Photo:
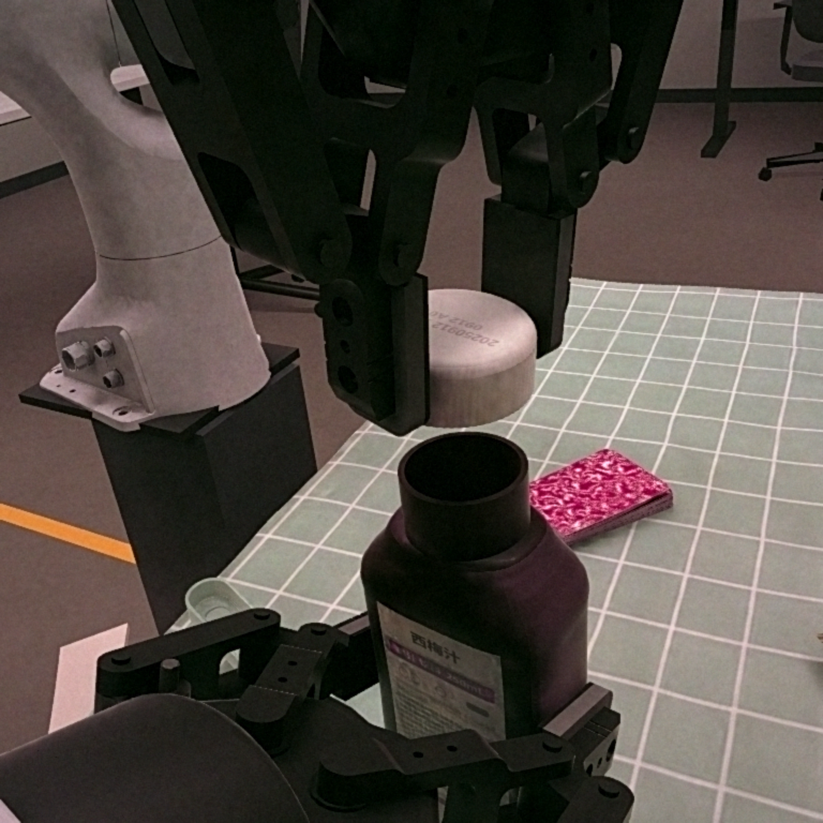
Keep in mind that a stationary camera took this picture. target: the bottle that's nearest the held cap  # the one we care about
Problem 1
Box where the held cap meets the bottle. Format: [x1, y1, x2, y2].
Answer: [310, 270, 610, 570]
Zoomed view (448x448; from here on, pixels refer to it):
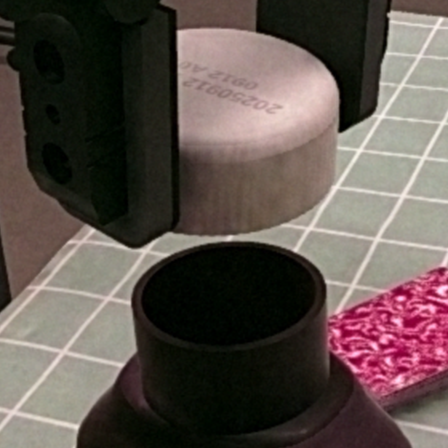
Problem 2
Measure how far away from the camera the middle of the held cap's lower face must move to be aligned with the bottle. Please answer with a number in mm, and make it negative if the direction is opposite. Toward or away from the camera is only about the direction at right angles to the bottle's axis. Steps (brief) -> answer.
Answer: Lower end at (209, 166), bottle at (227, 291)
Gap along the axis ≈ 25.8 mm
Pushed straight on, it lands at (219, 295)
Its miss has a component of 3.3 px toward the camera
Scale that way ≈ 3.11 px/mm
Offset = 3.3 / 3.11 = 1.1 mm
So: 1.1
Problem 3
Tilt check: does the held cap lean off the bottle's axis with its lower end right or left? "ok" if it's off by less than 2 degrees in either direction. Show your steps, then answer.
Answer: Lower end at (209, 166)
10 mm back along its center line: (210, 113)
If it were straight, that would be at (205, 111)
The difference has a component of 4.4 px right
At about 6.17 px/mm, that's 4.4 / 6.17 = 0.7 mm
Its back end leans asin(0.7 / 10) = 4° that way, so its lower end points left
So: left
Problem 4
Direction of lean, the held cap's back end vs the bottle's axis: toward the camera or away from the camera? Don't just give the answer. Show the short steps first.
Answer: Lower end at (209, 166)
10 mm back along its center line: (210, 113)
If it were straight, that would be at (205, 111)
The difference has a component of 2.0 px toward the camera
At about 2.63 px/mm, that's 2.0 / 2.63 = 0.8 mm
Its back end leans asin(0.8 / 10) = 5° that way, so its lower end points away from the camera
So: toward
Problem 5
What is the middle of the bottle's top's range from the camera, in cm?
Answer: 22.7 cm
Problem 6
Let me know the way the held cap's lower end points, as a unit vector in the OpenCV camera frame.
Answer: [0.02, 0.83, 0.56]
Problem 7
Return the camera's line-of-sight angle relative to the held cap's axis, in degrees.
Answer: 58 degrees
